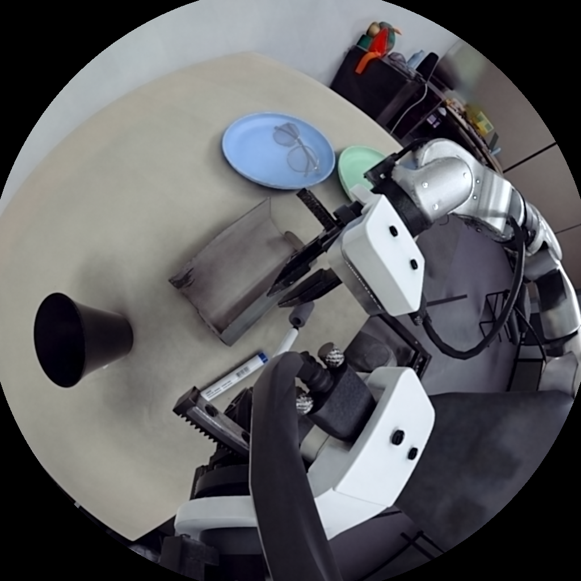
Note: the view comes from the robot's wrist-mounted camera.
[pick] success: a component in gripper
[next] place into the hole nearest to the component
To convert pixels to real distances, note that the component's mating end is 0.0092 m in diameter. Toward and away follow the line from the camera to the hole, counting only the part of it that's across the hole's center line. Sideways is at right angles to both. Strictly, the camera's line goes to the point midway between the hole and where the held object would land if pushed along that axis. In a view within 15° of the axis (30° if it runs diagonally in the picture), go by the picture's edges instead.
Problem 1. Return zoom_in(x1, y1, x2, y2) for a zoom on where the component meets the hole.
zoom_in(240, 260, 340, 360)
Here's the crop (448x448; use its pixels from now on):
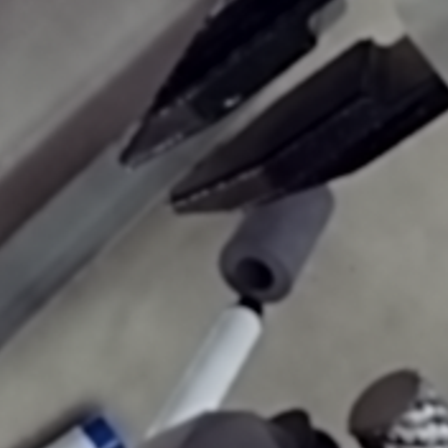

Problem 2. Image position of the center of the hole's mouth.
[254, 274]

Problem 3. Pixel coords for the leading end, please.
[250, 306]

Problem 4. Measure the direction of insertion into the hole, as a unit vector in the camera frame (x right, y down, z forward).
[0.40, -0.52, 0.76]

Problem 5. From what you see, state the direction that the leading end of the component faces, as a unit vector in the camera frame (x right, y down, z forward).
[0.40, -0.52, 0.76]

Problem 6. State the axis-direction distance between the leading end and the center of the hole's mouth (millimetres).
5.9 mm

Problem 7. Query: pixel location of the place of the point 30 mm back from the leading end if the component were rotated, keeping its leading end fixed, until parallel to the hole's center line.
[197, 396]

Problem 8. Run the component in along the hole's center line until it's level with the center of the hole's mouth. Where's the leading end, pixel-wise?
[260, 290]

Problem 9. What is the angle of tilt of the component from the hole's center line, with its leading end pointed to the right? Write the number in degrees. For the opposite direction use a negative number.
0

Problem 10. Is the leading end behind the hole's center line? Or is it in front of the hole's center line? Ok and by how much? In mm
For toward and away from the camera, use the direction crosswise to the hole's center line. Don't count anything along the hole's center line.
behind, 3.9 mm

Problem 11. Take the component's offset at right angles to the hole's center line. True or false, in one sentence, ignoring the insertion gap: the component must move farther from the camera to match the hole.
False, it must not move farther from the camera.

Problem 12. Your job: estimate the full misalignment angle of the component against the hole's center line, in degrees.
0 degrees
